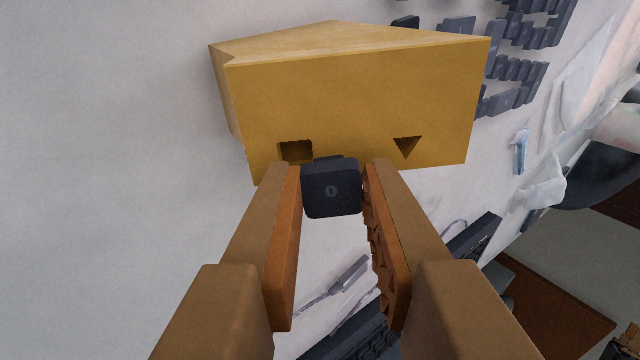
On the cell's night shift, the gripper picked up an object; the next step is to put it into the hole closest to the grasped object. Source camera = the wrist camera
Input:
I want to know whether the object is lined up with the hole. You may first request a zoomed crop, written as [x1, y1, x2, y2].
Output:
[260, 100, 430, 270]
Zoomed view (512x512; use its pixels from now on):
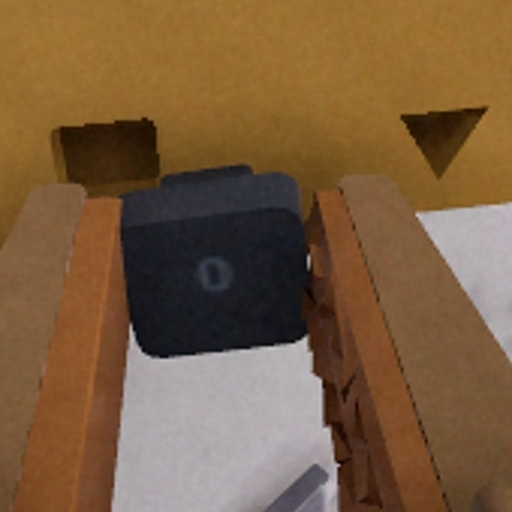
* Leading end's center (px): (211, 207)
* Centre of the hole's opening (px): (108, 171)
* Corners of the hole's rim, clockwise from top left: (47, 129), (154, 117), (164, 210), (65, 221)
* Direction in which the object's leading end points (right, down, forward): [0.00, -0.62, 0.79]
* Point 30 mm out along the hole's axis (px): (101, 387)
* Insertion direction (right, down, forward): [-0.06, -0.51, 0.86]
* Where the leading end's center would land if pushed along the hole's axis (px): (210, 200)
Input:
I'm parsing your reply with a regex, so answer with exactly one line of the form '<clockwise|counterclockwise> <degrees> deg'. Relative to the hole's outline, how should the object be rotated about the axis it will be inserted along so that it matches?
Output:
clockwise 5 deg
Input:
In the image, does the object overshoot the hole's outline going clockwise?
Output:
No.
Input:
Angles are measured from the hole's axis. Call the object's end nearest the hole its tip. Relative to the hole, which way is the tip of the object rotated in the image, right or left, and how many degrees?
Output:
Right, 4 degrees
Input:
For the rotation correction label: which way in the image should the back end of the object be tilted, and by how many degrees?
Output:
Right, 4°
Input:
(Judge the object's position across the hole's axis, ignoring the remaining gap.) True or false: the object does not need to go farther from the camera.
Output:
True
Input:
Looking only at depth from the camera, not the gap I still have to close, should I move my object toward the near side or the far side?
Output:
Toward the near side.
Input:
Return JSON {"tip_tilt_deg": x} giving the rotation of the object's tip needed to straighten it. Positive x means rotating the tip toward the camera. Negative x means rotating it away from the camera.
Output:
{"tip_tilt_deg": -7}
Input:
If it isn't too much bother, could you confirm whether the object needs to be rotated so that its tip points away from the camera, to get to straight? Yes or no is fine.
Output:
Yes
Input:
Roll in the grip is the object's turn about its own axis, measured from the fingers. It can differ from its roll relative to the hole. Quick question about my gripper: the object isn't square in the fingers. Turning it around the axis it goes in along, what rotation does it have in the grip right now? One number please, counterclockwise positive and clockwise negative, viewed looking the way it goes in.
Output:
7°
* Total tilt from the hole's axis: 8°
